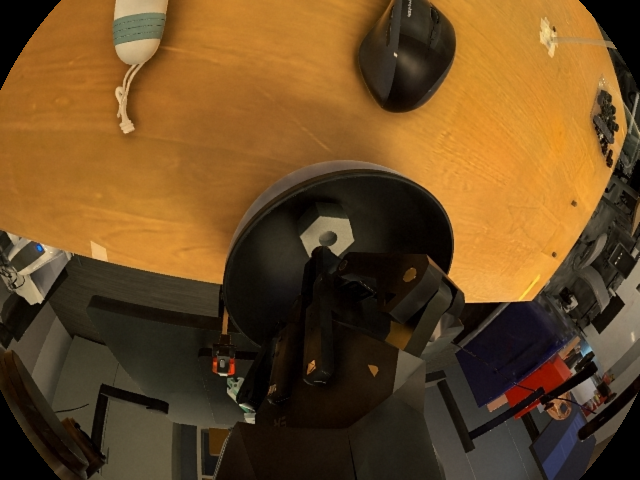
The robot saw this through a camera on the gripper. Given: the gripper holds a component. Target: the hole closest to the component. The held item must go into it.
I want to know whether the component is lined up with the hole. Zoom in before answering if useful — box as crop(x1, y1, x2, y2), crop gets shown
crop(270, 190, 370, 290)
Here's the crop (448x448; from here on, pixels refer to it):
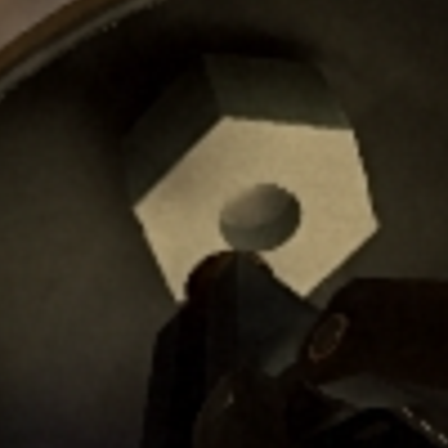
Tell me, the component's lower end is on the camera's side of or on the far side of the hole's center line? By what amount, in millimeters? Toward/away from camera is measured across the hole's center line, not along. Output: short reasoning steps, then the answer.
Leading end at (229, 283), hole at (260, 219)
Gap along the axis ≈ 22.7 mm
Pushed straight in, it lands at (206, 205)
Its miss has a component of 29.6 px towards the camera
Scale that way ≈ 4.28 px/mm
Offset = 29.6 / 4.28 = 6.9 mm
=> camera's side, 6.9 mm
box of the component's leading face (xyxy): [184, 247, 273, 317]
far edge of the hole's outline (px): (269, 250)
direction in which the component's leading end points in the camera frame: [-0.18, -0.59, 0.79]
